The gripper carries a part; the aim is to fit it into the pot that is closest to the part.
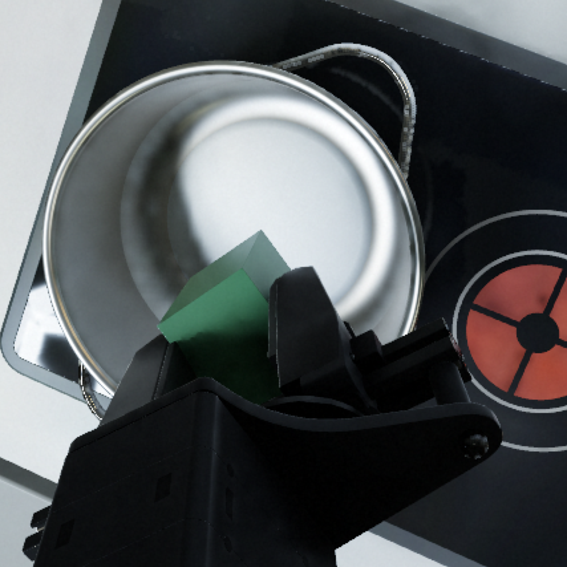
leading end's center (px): x=264, y=305
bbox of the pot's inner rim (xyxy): [50, 71, 413, 436]
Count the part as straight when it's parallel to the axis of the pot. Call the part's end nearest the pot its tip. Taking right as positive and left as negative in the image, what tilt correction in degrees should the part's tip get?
7°
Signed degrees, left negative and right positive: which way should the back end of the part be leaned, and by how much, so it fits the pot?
-7°
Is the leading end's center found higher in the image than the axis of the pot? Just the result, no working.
no
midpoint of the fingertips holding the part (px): x=245, y=327
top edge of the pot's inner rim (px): x=221, y=70
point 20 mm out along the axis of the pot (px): x=203, y=279
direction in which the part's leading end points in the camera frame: [0.02, -0.15, 0.99]
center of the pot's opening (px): x=225, y=260
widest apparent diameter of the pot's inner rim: 376 px
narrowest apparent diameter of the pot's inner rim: 351 px
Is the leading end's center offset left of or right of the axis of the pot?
right
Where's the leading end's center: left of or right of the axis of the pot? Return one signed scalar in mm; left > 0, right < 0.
-14
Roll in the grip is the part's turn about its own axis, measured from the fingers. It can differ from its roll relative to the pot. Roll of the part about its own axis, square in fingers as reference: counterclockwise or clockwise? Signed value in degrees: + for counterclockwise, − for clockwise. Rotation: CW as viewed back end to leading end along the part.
+8
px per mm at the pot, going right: 3.2
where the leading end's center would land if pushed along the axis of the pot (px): x=271, y=297
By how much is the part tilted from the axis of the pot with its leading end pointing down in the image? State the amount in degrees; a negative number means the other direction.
-1
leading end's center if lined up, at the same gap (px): x=217, y=267
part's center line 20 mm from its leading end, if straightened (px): x=245, y=330
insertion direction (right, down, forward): [0.15, -0.12, 0.98]
